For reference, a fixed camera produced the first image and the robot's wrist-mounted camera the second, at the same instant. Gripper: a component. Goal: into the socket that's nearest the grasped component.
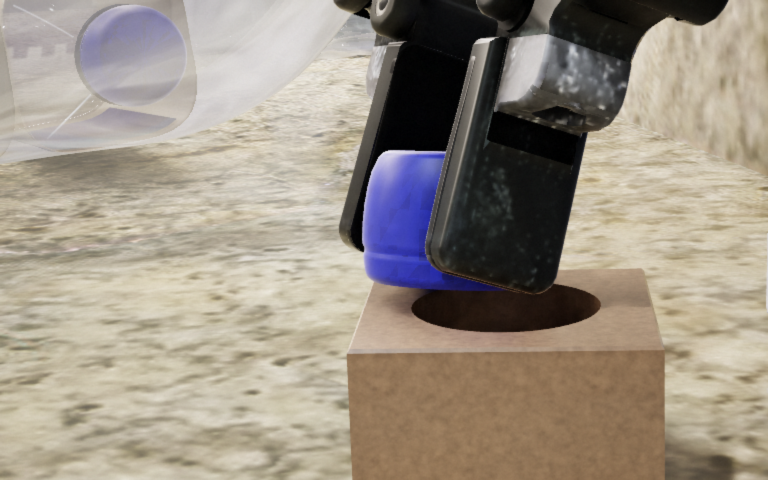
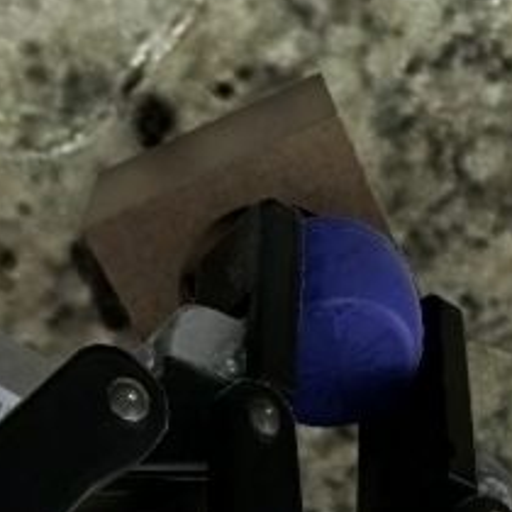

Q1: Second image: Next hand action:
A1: Tilt the component's tail end 10 deg nearer to the camera, pivoting on its leading end. Move the component 9.4 mm to the left. Then guide it straight in.
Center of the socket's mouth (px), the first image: [505, 305]
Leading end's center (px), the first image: [452, 284]
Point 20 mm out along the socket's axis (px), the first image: [503, 190]
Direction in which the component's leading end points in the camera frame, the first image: [-0.02, 1.00, 0.08]
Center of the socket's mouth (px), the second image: [268, 286]
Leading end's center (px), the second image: [320, 283]
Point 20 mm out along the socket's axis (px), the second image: [274, 340]
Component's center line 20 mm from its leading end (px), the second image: [335, 354]
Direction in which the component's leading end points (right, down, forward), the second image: [-0.15, -0.42, 0.89]
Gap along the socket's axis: 3.2 mm
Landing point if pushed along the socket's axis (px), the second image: [319, 275]
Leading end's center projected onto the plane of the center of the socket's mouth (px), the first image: [452, 302]

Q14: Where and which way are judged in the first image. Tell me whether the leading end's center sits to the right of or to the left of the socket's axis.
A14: Left

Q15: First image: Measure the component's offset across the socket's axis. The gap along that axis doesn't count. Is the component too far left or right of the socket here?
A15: left
